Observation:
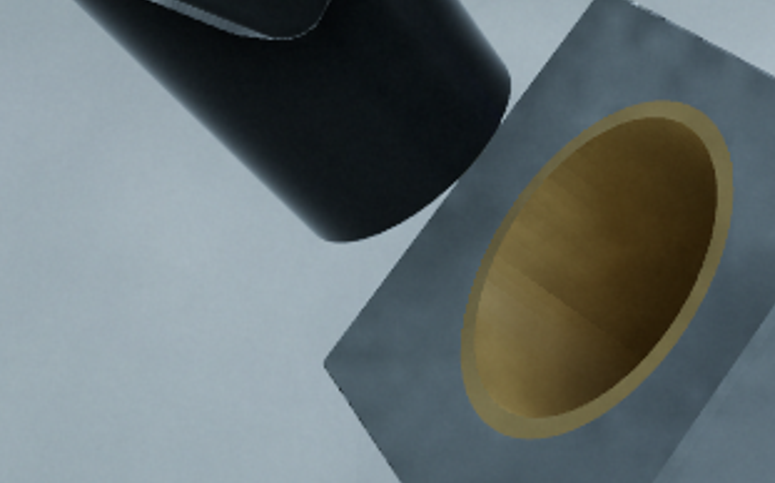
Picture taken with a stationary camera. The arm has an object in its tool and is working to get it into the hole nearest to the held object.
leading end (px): (413, 149)
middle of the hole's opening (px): (591, 259)
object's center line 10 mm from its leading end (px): (323, 45)
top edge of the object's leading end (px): (502, 61)
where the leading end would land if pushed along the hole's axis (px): (552, 250)

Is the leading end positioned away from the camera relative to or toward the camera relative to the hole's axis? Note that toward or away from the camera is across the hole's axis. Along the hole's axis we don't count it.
away

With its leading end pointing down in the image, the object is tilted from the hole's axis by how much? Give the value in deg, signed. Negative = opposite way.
11.4

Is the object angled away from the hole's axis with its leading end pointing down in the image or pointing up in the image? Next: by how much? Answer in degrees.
11.4 degrees down

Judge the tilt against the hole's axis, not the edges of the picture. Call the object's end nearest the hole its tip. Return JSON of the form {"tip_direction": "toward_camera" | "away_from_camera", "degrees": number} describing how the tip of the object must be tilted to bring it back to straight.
{"tip_direction": "away_from_camera", "degrees": 1.9}
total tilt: 11.6 degrees
